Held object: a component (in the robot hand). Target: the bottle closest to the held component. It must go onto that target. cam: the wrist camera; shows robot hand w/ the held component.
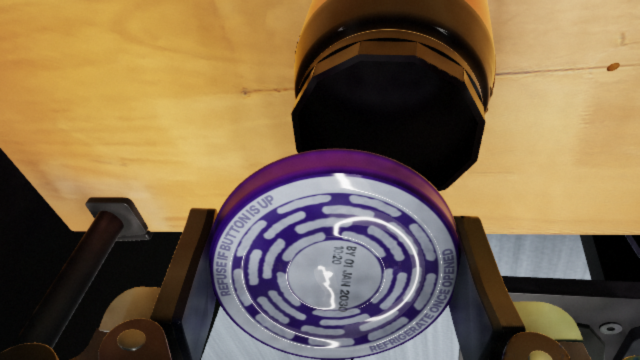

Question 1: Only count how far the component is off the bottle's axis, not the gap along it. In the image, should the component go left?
No
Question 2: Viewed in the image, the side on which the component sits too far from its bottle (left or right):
Left
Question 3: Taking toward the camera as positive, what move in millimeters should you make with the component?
10.9 mm
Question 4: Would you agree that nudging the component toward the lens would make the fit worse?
No
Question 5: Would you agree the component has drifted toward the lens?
No
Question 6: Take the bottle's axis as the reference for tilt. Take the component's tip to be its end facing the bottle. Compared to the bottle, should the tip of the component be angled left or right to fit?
Right.
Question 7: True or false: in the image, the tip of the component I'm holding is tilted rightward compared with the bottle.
False
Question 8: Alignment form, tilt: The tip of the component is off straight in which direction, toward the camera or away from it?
The tip is off straight by 14° away from the camera.
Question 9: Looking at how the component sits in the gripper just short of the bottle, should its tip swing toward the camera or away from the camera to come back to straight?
Its tip should swing 14° toward the camera.
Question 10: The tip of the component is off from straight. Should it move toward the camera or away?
toward
